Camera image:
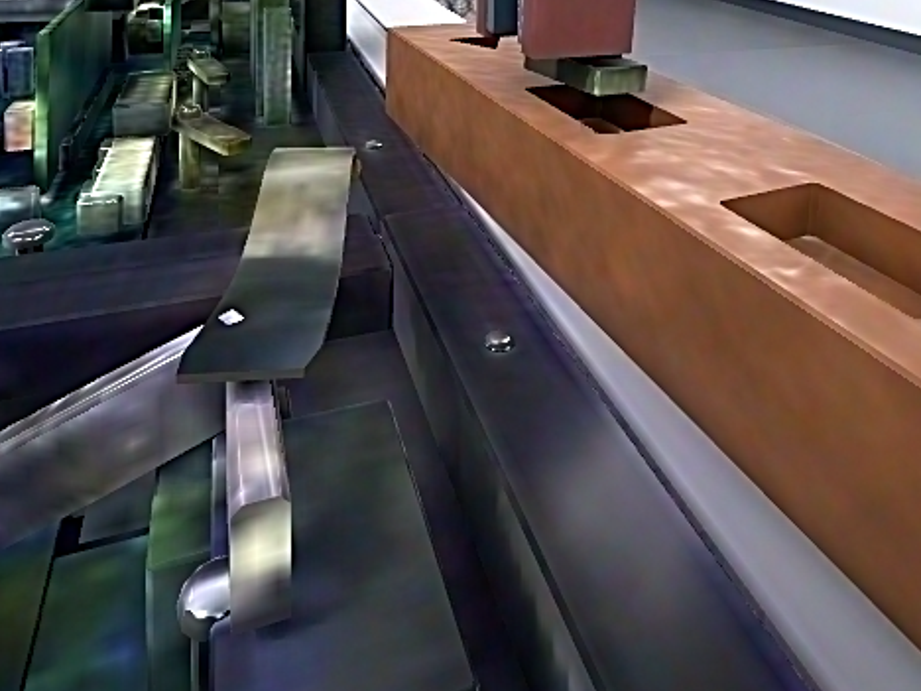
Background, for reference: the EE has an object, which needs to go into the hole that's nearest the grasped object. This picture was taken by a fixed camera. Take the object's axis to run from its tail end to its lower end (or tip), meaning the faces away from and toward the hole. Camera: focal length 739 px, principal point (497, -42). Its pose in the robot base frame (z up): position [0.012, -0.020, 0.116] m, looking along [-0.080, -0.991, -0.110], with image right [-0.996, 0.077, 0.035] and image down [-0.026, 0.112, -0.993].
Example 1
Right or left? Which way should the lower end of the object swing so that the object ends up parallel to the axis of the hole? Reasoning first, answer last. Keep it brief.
Lower end at (582, 78)
10 mm back along its center line: (586, 28)
If it were straight, that would be at (584, 29)
The difference has a component of 2.0 px right
At about 5.12 px/mm, that's 2.0 / 5.12 = 0.4 mm
Its tail end leans asin(0.4 / 10) = 2° that way, so its lower end points left
So: Right

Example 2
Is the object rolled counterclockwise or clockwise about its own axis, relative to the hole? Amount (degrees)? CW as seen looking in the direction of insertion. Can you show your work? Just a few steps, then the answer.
Across its lower end, its midline runs from (556, 80) to (606, 77)
Matched to the hole, that would run from (554, 79) to (609, 78)
So it's rolled about 7° counterclockwise
So: 7° counterclockwise

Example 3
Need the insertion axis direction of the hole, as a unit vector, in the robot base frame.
[0.00, 0.00, -1.00]

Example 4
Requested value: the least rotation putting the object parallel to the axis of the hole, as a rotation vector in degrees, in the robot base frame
[-2, 3, 0]

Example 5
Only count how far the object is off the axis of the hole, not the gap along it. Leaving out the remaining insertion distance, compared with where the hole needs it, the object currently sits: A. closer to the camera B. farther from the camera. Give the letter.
B

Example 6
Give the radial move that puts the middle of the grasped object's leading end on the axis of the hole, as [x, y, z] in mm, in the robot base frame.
[-2.8, 5.7, 0.0]

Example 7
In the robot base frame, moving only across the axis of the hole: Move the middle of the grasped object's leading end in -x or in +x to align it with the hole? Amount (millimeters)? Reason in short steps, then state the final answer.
Move right ≈ 3.9 mm, along [-0.98, 0.22, 0.00]
Move away from the camera ≈ -5.0 mm, along [-0.22, -0.98, 0.00]
x: 3.9 × -0.98 + -5.0 × -0.22 = -2.7 mm
So: 2.7 mm -x

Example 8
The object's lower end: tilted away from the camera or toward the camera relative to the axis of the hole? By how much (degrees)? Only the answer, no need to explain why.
3° toward

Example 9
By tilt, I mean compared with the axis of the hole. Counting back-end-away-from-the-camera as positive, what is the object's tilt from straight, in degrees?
3 degrees

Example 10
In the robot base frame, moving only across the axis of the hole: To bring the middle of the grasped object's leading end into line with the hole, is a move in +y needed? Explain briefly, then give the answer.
Move right ≈ 3.9 mm, along [-0.98, 0.22, 0.00]
Move away from the camera ≈ -5.0 mm, along [-0.22, -0.98, 0.00]
y: 3.9 × 0.22 + -5.0 × -0.98 = 5.8 mm
So: Yes
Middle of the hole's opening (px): (601, 104)
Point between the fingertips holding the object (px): (550, 26)
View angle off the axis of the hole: 73°
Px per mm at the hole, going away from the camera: 1.6
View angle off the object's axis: 78°
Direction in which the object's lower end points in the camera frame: [-0.08, 0.99, 0.06]
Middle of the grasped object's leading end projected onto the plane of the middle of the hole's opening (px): (581, 95)
